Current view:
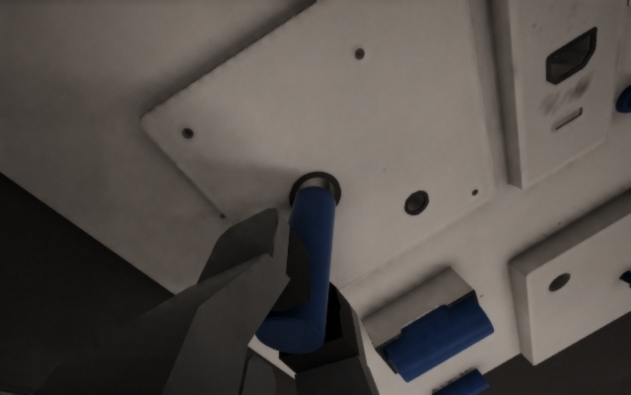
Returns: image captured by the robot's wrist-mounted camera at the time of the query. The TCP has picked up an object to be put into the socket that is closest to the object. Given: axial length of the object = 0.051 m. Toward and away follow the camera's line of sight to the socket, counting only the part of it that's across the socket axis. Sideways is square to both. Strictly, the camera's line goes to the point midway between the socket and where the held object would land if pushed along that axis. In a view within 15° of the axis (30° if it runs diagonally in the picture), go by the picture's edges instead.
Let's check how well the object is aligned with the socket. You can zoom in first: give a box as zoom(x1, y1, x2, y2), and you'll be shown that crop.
zoom(240, 70, 470, 300)
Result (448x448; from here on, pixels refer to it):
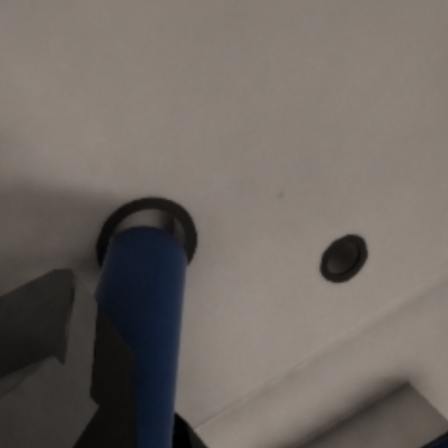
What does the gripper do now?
Swing the object's tail end 22.3° right, pivoting on its leading end. Shift the object 1.3 mm right and 0.8 mm away from the camera. Then push it straight in.
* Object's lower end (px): (146, 258)
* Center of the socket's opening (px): (147, 246)
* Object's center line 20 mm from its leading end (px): (132, 330)
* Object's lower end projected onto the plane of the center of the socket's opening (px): (140, 246)
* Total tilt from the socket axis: 22.3°
